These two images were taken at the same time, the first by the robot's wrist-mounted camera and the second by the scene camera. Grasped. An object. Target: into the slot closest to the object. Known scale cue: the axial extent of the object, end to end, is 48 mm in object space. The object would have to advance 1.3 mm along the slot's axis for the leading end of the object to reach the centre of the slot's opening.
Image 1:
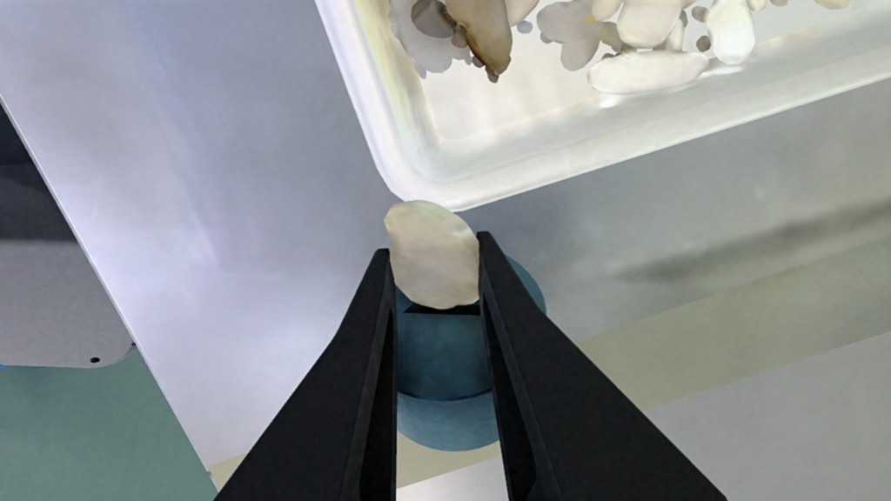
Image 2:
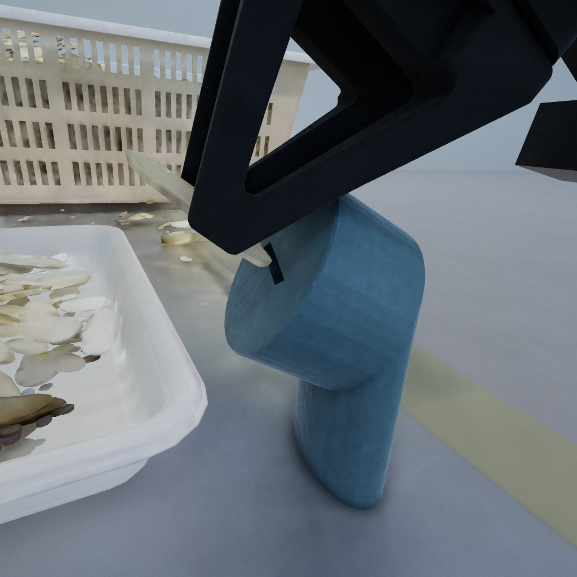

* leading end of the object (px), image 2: (269, 260)
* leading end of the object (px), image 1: (447, 306)
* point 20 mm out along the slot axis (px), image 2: (213, 231)
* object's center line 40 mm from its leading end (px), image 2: (153, 173)
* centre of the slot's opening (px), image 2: (272, 262)
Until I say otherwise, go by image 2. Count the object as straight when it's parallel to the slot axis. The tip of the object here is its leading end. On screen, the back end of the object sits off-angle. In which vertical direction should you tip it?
Down
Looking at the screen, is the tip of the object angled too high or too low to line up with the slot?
Too low
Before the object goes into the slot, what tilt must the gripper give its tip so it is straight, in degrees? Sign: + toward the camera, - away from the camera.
+5°
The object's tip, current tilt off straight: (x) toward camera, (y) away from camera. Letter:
y
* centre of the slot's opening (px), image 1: (448, 309)
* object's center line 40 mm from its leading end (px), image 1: (422, 222)
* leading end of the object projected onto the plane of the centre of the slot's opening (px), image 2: (272, 262)
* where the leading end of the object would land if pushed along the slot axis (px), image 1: (448, 309)
